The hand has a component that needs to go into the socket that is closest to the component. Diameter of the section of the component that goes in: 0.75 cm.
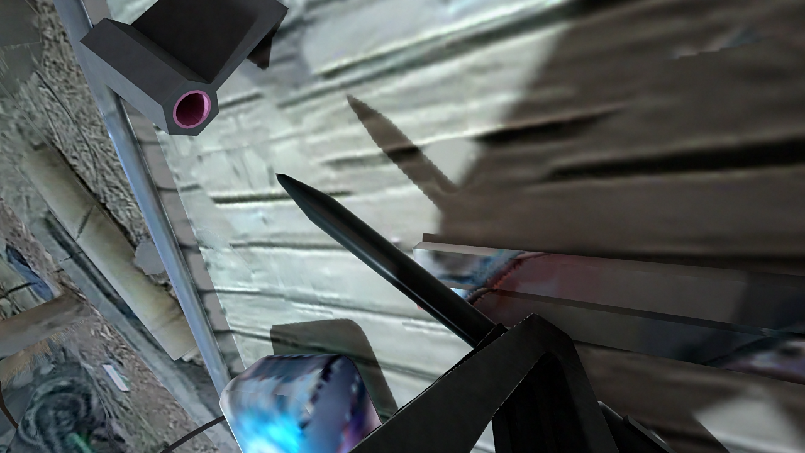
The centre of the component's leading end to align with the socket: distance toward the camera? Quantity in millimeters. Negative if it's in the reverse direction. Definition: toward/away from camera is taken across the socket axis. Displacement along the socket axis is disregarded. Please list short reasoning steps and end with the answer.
Leading end at [275, 173], socket at [192, 109]
Gap along the axis ≈ 29.6 mm
Pushed straight in, it lands at [193, 110]
Its miss has a component of 1.2 px away from the camera
Scale that way ≈ 3.07 px/mm
Offset = 1.2 / 3.07 = 0.4 mm
Final answer: 0.4
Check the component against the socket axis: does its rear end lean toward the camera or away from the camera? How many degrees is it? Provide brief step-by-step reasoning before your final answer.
If it were straight, the component would be seen about 58° from end-on
It's seen about 68° from end-on
Its rear end leans 68 - 58 = 10° away from the camera, so its leading end points toward the camera
Final answer: away, 10°
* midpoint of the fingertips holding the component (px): [527, 347]
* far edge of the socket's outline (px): [203, 118]
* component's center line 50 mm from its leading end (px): [442, 303]
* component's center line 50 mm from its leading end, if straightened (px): [443, 302]
